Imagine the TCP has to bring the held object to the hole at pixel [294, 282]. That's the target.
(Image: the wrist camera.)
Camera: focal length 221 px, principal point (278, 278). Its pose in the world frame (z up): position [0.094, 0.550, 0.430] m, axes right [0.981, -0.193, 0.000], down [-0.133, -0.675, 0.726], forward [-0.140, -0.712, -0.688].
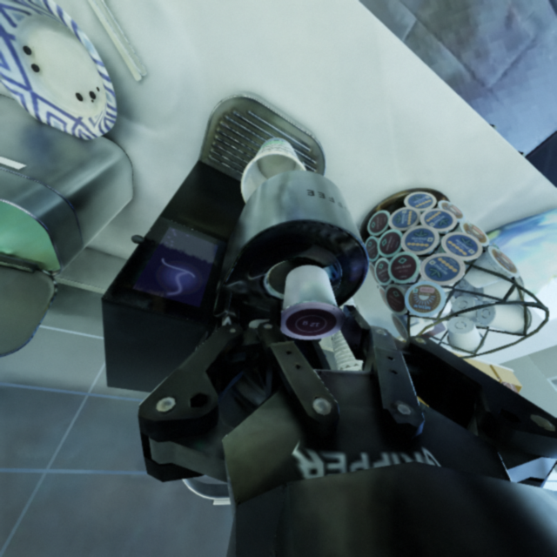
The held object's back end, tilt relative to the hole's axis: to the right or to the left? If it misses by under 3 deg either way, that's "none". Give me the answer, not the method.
none
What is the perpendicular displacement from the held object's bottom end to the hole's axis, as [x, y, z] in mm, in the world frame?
[-11.3, -5.2, 0.0]
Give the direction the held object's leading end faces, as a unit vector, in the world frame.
[0.02, -0.01, -1.00]
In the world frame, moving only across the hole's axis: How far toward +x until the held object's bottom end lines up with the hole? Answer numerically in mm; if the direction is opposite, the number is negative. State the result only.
-11
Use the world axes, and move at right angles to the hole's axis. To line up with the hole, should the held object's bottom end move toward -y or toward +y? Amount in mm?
-y, 5 mm
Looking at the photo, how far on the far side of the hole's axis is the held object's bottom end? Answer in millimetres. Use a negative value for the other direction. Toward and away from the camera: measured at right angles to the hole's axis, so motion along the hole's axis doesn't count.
-6
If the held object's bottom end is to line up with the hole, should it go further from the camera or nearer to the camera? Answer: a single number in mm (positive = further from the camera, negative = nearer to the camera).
+6
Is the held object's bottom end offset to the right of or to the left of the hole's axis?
Right
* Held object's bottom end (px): (306, 279)
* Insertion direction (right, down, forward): [0.00, -0.73, 0.69]
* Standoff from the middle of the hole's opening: 4 mm
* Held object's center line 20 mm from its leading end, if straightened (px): (309, 297)
